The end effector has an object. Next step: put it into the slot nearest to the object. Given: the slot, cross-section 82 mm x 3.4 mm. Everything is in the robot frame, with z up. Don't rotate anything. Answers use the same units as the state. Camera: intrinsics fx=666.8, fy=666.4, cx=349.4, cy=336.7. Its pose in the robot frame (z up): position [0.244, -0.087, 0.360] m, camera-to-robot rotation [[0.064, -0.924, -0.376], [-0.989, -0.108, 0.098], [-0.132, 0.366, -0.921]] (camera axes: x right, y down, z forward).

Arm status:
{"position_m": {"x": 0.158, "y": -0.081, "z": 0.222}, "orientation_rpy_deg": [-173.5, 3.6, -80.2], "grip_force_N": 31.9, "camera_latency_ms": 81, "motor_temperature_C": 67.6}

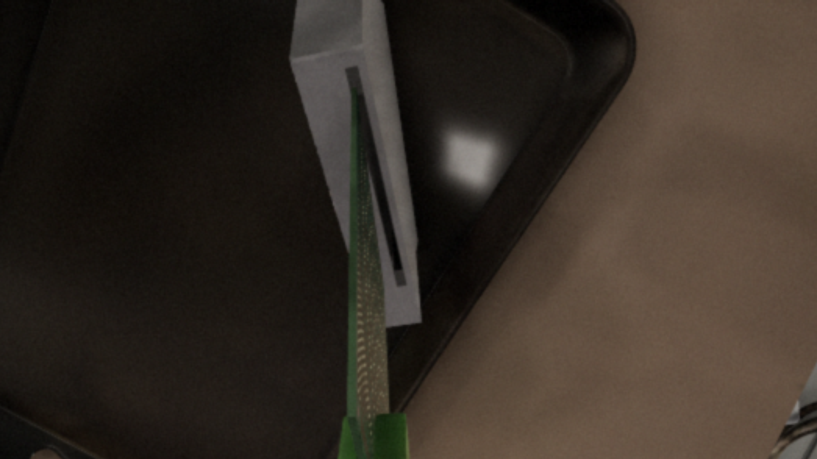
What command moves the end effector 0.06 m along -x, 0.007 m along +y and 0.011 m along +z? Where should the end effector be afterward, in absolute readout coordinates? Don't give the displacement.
{"x": 0.098, "y": -0.074, "z": 0.233}

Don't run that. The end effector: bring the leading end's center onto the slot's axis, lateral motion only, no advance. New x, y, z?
{"x": 0.146, "y": -0.085, "z": 0.215}

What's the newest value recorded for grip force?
31.9 N
